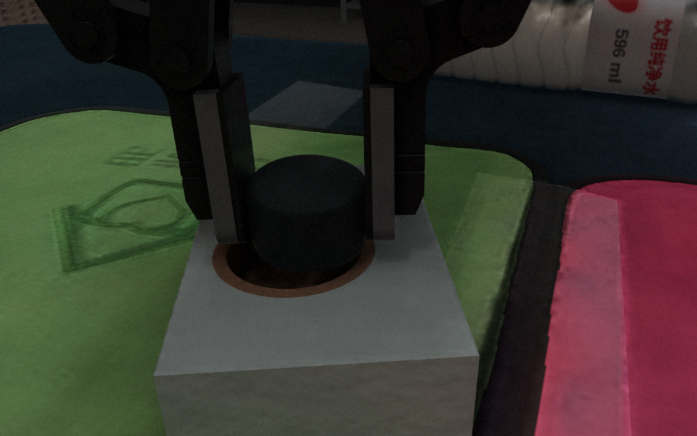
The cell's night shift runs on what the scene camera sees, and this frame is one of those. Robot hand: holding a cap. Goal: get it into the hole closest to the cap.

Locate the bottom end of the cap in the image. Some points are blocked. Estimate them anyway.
[311, 239]
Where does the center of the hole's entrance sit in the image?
[294, 249]
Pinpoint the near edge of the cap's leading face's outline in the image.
[314, 274]
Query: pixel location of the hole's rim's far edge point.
[292, 217]
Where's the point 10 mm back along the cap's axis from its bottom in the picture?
[308, 206]
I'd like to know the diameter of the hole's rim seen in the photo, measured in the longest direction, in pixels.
136
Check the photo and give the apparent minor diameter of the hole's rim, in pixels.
71
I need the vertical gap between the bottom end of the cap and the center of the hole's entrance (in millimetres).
3.5
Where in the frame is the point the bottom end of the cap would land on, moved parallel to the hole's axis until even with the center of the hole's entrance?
[312, 250]
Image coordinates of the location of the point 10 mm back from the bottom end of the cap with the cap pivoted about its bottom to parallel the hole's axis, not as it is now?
[309, 204]
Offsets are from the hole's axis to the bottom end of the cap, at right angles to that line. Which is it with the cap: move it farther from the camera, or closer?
Move it farther from the camera, 1.2 mm.
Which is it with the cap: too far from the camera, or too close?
Too close to the camera, 1.2 mm.
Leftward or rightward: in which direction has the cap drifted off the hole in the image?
Rightward
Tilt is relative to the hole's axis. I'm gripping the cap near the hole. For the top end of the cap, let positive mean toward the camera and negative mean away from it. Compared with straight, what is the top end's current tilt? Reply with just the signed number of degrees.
4
